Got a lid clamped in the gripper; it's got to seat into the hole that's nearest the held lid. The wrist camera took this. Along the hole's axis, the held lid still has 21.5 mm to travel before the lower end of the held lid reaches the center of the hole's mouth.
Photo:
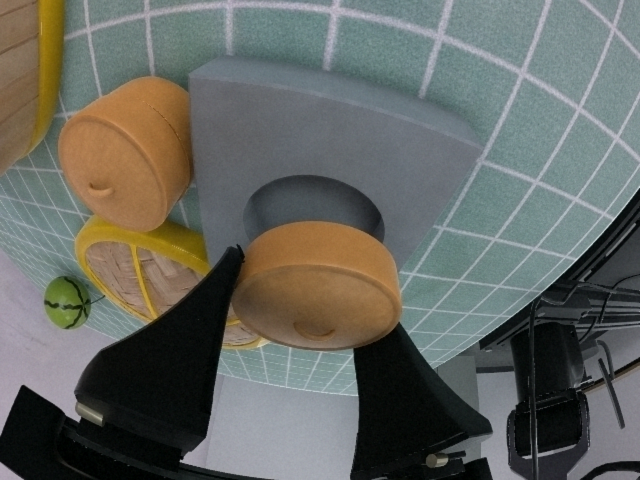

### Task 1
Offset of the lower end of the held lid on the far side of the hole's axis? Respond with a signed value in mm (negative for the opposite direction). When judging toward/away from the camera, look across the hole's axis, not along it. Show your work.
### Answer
Leading end at [318, 279], hole at [312, 233]
Gap along the axis ≈ 21.5 mm
Pushed straight in, it lands at [323, 239]
Its miss has a component of 3.7 px away from the camera
Scale that way ≈ 1.51 px/mm
Offset = 3.7 / 1.51 = 2.5 mm
So: 2.5
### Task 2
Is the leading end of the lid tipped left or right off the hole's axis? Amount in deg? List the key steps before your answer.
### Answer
Leading end at [318, 279]
20 mm back along its center line: [315, 324]
If it were straight, that would be at [312, 326]
The difference has a component of 2.2 px right
At about 2.82 px/mm, that's 2.2 / 2.82 = 0.8 mm
Its tail end leans asin(0.8 / 20) = 2° that way, so its leading end points left
So: left, 2 degrees
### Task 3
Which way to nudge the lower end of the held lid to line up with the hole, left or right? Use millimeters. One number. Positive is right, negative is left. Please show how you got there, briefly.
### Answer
Leading end at [318, 279], hole at [312, 233]
Gap along the axis ≈ 21.5 mm
Pushed straight in, it lands at [323, 239]
Its miss has a component of 12.2 px right
Scale that way ≈ 2.27 px/mm
Offset = 12.2 / 2.27 = 5.4 mm
So: -5.4
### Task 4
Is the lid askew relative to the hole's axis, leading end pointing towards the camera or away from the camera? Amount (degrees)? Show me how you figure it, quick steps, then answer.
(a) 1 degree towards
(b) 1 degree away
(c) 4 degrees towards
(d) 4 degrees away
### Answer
If it were straight, the lid would be seen about 57° from end-on
It's seen about 53° from end-on
Its tail end leans 57 - 53 = 4° towards the camera, so its leading end points away from the camera
So: d
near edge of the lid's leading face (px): [328, 221]
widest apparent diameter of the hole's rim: 143 px
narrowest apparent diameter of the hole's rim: 98 px
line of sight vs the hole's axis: 48 degrees
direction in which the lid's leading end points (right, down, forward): [0.06, -0.70, 0.71]
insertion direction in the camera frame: [0.11, -0.75, 0.66]
